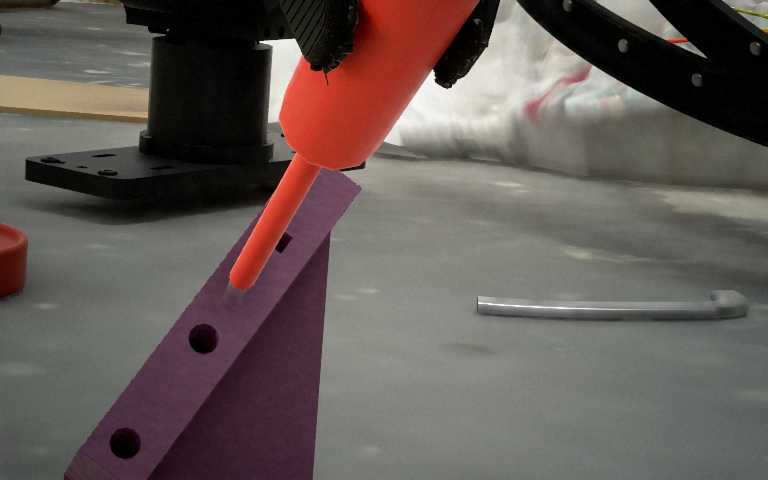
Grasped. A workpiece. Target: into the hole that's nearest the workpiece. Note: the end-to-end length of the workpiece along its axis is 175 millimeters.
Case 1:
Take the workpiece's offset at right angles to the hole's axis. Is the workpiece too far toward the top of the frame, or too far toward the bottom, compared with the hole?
Too far toward the top
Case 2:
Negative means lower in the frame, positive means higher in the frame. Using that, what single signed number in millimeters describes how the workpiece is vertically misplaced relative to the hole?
+7.4 mm
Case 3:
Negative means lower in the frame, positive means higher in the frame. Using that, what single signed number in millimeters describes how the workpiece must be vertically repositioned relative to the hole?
-7.4 mm
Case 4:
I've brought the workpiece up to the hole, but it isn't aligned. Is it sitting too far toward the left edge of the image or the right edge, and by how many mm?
The right edge, 4.5 mm
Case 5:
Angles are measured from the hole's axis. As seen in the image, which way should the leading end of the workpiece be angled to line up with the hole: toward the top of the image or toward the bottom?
top
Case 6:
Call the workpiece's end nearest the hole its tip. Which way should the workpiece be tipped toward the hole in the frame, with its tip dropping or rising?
rising
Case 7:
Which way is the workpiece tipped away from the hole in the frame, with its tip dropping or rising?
dropping
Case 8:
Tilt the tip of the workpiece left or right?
Right
